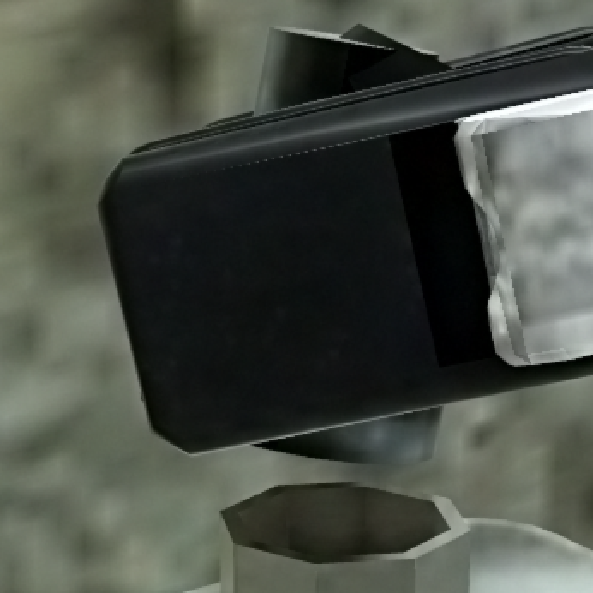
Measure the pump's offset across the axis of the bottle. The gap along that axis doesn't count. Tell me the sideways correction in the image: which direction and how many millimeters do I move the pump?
Right, 4.6 mm

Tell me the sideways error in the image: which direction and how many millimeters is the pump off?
Left, 4.6 mm

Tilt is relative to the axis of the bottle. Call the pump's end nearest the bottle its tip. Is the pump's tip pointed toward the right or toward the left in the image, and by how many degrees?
Toward the left, 9.3°

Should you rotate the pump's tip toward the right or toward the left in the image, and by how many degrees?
Toward the right, 9.3°

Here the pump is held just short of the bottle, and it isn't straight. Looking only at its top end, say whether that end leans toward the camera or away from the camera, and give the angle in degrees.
Away from the camera, 9.8°

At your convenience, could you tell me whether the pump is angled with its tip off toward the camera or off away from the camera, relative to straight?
Toward
